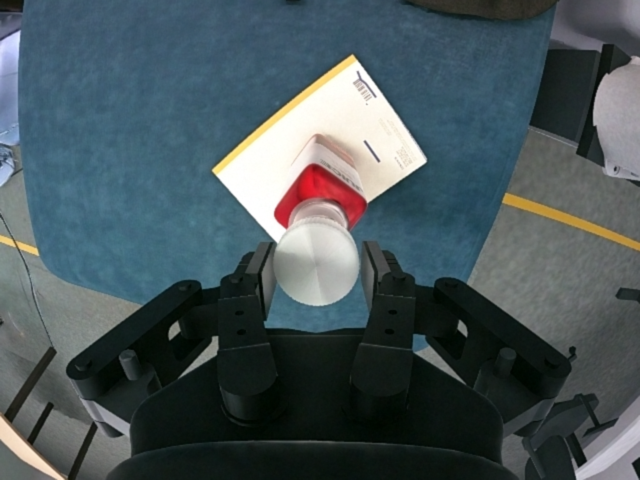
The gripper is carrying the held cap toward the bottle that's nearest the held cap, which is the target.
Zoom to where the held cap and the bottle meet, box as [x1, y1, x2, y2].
[250, 160, 430, 340]
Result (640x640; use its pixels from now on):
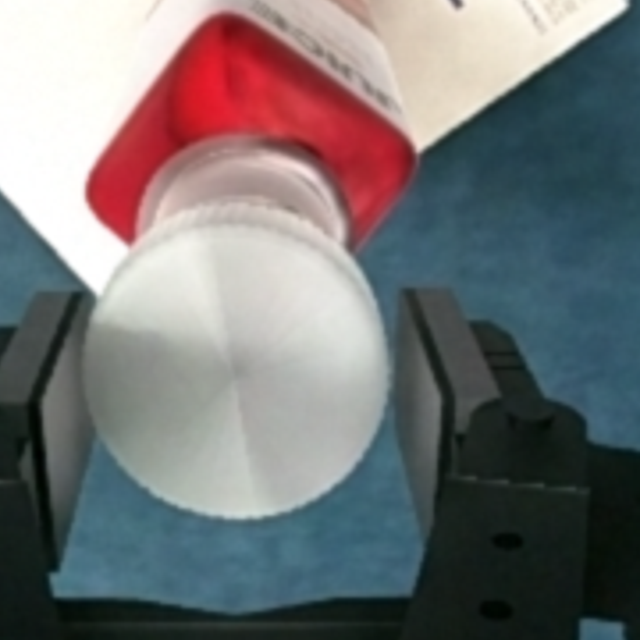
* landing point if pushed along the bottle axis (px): [242, 242]
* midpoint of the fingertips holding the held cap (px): [243, 370]
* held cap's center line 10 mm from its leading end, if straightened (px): [237, 379]
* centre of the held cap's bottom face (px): [239, 341]
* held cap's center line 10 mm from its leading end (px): [237, 361]
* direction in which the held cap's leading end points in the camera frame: [0.01, -0.22, 0.98]
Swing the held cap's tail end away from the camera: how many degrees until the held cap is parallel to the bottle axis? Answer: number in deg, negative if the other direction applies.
16
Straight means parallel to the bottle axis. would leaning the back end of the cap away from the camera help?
yes
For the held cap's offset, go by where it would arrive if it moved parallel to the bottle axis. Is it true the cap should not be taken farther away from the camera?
No
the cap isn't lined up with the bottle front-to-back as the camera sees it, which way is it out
forward, toward the camera
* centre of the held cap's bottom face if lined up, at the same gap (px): [240, 391]
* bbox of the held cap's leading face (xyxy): [98, 199, 380, 474]
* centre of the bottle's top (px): [243, 287]
